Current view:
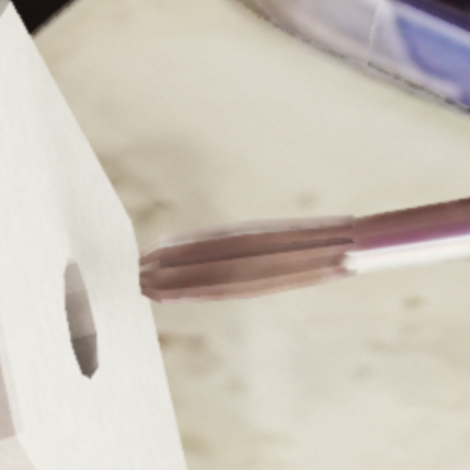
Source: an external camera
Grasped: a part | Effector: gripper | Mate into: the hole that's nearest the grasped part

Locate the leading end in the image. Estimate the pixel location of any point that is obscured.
(140, 273)
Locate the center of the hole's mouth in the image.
(81, 320)
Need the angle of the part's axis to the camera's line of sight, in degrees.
83
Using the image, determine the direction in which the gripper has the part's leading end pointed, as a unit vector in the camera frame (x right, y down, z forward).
[-0.98, 0.14, 0.13]
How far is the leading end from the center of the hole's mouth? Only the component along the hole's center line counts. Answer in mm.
4.8 mm
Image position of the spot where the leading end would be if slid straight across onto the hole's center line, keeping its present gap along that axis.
(138, 304)
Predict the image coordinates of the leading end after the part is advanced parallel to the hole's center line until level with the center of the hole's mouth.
(83, 290)
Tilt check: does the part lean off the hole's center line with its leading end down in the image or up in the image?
up
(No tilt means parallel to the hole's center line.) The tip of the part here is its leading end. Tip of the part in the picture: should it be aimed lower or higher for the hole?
lower
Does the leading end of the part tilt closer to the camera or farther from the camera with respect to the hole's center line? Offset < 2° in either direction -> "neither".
closer
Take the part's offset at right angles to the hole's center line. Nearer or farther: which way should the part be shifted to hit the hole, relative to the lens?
Nearer
